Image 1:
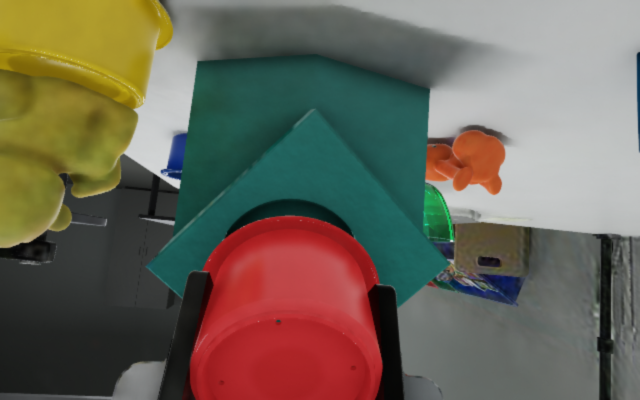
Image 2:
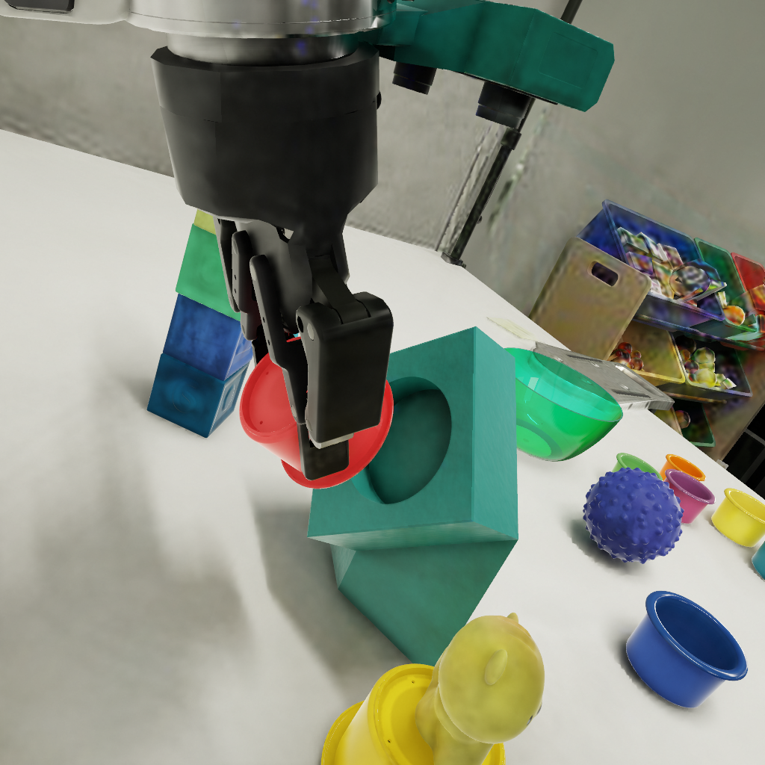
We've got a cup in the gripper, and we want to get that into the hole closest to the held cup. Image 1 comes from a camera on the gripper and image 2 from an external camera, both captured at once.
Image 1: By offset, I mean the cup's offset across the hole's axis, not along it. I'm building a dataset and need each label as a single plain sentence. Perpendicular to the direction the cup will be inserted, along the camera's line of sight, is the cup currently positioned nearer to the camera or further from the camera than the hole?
It is positioned nearer to the camera.

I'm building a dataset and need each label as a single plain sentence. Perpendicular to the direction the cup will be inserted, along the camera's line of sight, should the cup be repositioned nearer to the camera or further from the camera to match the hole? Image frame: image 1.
It should be repositioned further from the camera.

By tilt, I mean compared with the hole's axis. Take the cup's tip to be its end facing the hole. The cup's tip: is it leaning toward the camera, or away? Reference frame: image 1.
toward

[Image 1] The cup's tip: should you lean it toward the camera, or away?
away

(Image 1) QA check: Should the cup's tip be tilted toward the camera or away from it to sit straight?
The tip should be tilted 9° away from the camera.
